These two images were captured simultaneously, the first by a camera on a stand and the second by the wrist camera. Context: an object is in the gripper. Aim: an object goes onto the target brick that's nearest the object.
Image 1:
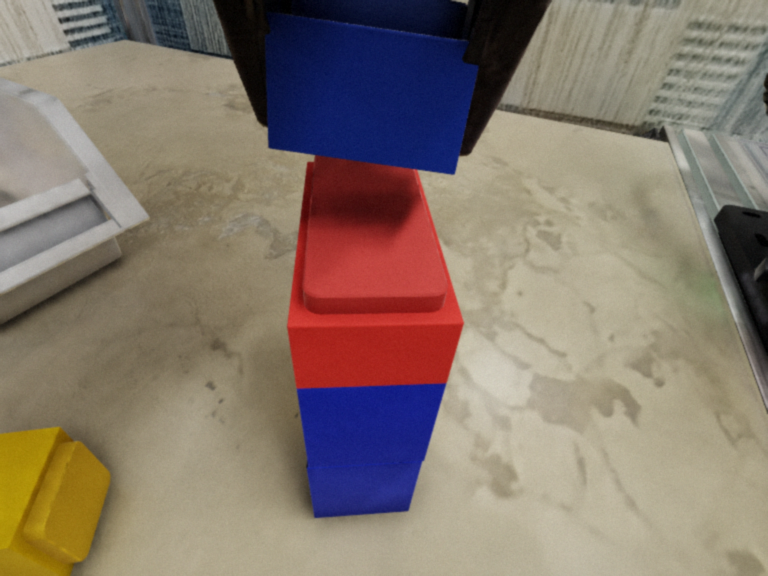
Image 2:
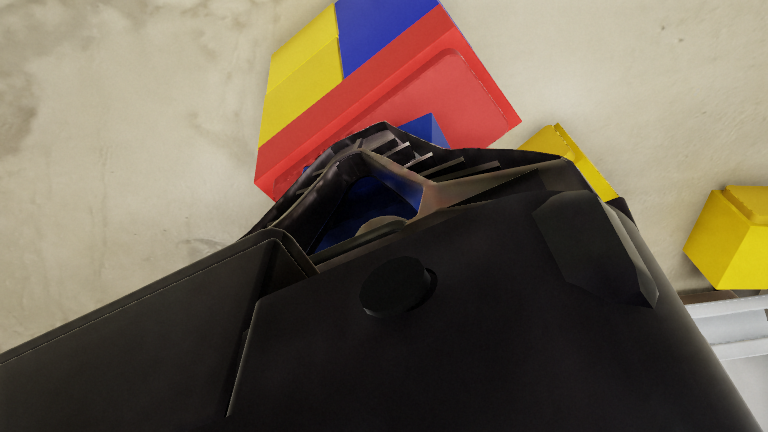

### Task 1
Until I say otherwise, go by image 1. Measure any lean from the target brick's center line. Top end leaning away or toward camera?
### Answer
away
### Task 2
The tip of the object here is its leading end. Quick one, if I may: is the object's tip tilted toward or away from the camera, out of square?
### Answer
Toward
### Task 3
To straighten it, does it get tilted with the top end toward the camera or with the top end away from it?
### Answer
Top toward
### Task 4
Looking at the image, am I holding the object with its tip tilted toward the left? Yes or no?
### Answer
Yes
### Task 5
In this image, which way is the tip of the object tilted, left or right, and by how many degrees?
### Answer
Left, 4 degrees
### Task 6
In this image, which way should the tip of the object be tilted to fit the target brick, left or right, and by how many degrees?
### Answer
Right, 4 degrees
